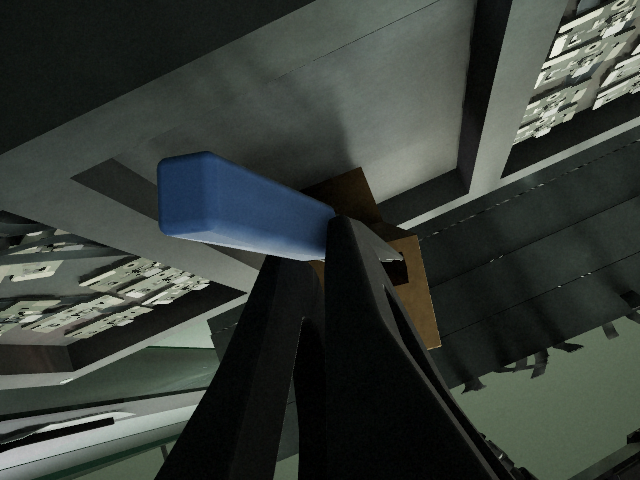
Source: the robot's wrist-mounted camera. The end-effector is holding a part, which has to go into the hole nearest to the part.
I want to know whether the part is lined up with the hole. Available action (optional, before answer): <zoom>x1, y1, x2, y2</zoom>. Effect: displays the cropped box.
<zoom>360, 190, 490, 320</zoom>
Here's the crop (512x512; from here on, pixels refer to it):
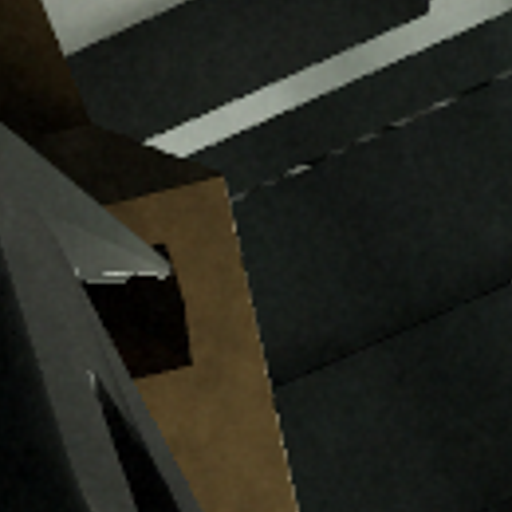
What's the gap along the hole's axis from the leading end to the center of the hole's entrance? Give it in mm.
Can't tell exactly from nearly end-on: probably 0 to 11 mm. A side view would help.
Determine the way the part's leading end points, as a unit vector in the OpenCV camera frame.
[0.35, 0.10, 0.93]
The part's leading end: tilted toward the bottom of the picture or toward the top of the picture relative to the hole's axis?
Down
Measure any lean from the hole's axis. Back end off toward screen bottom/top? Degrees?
Toward screen top, 11°
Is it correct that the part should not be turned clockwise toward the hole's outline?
Yes
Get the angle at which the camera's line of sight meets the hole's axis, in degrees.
15 degrees
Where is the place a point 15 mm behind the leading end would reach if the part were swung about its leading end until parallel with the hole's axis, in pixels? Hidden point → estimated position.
[195, 300]
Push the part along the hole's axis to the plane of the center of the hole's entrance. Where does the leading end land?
[129, 260]
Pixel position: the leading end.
[146, 271]
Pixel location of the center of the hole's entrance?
[109, 321]
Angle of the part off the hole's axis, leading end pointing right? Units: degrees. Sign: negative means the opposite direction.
26
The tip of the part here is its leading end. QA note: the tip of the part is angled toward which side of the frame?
Right
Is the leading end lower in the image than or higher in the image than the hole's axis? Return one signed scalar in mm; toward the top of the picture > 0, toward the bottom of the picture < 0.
4.6
